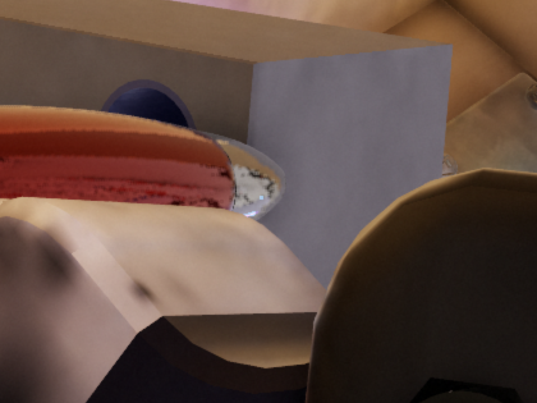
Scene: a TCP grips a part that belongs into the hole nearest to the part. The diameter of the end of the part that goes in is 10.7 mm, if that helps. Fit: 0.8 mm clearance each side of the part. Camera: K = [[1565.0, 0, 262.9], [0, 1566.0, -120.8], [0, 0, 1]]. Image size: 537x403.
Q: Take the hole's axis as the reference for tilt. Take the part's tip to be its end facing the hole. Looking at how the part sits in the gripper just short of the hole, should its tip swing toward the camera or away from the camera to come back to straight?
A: Its tip should swing 7° toward the camera.
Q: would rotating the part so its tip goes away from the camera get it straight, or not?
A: no
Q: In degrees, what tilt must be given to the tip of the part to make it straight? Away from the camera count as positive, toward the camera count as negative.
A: -7°
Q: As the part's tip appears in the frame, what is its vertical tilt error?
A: Tip tilted down
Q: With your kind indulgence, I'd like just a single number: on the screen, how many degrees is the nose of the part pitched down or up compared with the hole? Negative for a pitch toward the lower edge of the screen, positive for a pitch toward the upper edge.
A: -4°
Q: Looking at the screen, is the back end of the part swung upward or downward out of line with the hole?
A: upward
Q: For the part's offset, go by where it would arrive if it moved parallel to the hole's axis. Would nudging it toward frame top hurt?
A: No
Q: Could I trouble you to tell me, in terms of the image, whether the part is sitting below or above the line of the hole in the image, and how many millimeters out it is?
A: Below, 5.4 mm
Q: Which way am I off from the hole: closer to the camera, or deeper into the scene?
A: Closer to the camera.
